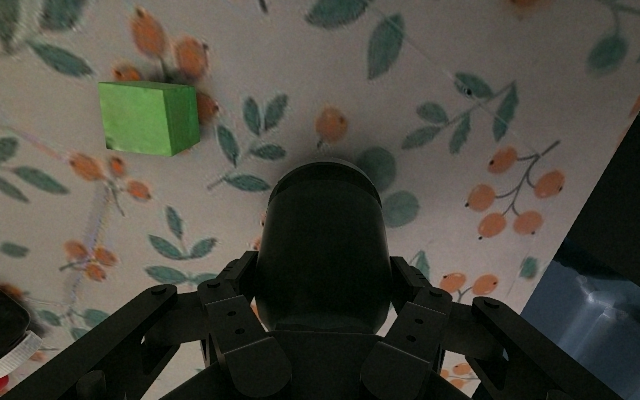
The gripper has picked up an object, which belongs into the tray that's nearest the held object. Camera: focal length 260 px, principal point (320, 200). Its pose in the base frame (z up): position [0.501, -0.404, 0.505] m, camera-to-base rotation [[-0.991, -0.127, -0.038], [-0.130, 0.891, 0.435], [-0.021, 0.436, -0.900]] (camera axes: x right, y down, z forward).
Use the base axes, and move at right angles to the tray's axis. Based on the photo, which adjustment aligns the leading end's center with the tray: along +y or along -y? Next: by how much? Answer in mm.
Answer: +y, 4.4 mm
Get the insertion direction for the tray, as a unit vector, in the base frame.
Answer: [0.00, 0.00, -1.00]
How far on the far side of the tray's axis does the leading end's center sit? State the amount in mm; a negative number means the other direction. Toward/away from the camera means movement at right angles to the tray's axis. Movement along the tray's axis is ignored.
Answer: -4.5
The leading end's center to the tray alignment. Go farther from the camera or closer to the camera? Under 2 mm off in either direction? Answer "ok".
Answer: farther
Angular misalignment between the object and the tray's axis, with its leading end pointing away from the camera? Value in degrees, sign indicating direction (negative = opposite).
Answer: -16.0
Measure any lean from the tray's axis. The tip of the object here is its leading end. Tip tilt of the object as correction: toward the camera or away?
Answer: As correction, the tip should be tilted 16.0° away from the camera.
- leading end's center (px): (324, 225)
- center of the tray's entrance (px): (324, 217)
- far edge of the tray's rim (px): (323, 260)
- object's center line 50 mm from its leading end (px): (322, 298)
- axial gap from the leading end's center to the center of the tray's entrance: 19.5 mm
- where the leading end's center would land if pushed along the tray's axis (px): (324, 211)
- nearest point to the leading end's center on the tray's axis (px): (324, 231)
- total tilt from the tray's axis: 16.0 deg
